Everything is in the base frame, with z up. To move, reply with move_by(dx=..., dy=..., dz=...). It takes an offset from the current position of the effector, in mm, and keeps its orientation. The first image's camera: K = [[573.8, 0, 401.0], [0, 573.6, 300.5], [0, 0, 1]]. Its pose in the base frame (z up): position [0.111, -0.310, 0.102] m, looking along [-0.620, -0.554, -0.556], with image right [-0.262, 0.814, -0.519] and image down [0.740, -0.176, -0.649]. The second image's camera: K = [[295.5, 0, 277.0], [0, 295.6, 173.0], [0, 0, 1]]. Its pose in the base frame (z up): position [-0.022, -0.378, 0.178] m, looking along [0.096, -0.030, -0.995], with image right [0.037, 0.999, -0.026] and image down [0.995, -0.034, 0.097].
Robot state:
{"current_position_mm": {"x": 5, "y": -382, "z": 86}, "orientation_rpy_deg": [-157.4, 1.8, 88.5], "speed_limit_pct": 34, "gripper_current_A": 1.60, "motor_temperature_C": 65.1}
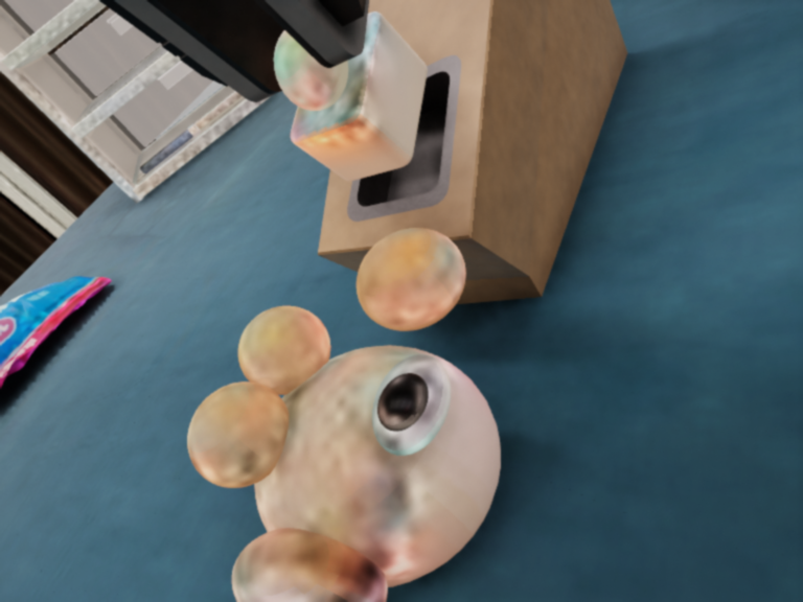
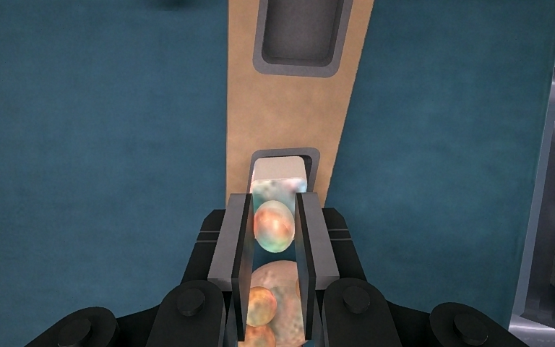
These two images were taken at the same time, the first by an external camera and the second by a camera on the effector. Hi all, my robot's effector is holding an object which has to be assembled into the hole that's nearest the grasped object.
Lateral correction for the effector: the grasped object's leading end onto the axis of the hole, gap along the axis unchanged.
move_by(dx=3, dy=2, dz=-1)

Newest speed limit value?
34%
